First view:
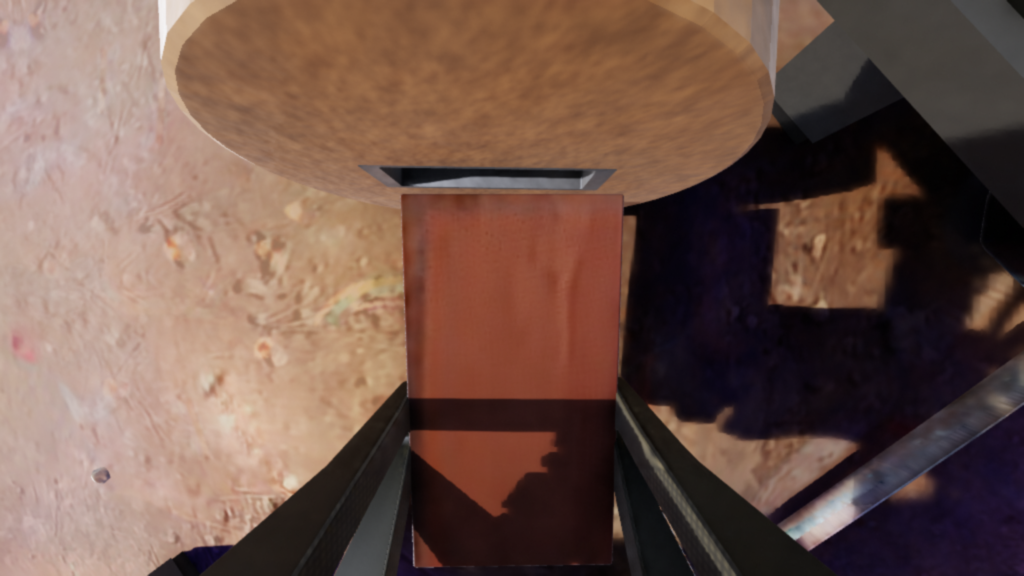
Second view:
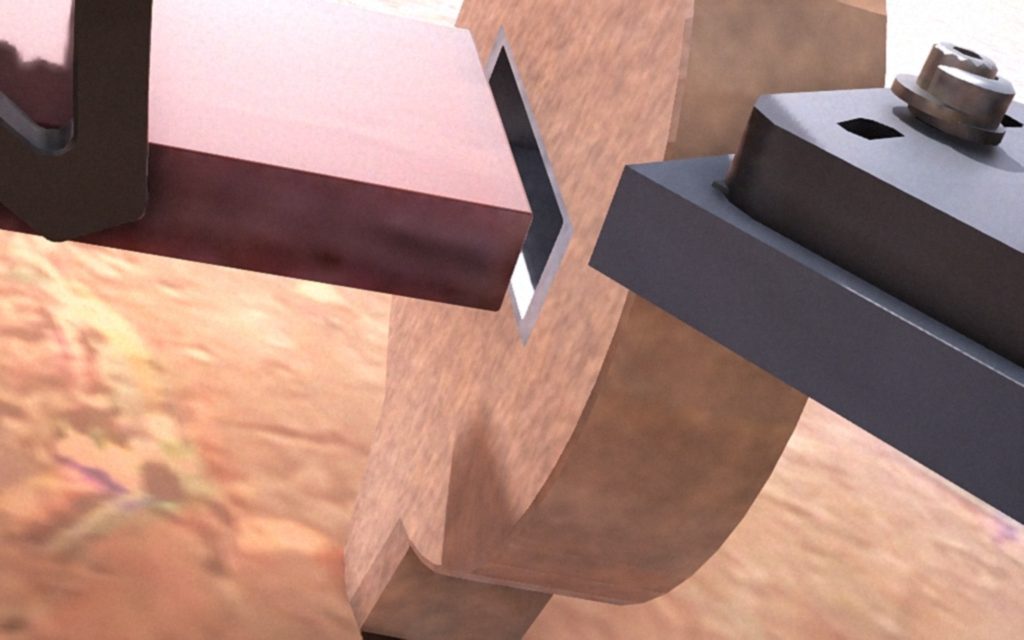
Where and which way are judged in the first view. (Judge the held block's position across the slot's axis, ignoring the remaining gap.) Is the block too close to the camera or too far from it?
Too close

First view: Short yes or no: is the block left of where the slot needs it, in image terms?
No

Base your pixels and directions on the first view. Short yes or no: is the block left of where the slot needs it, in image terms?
No

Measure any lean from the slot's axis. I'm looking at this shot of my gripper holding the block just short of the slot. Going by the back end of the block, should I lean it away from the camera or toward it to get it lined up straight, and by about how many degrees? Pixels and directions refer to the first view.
Toward the camera, 3°
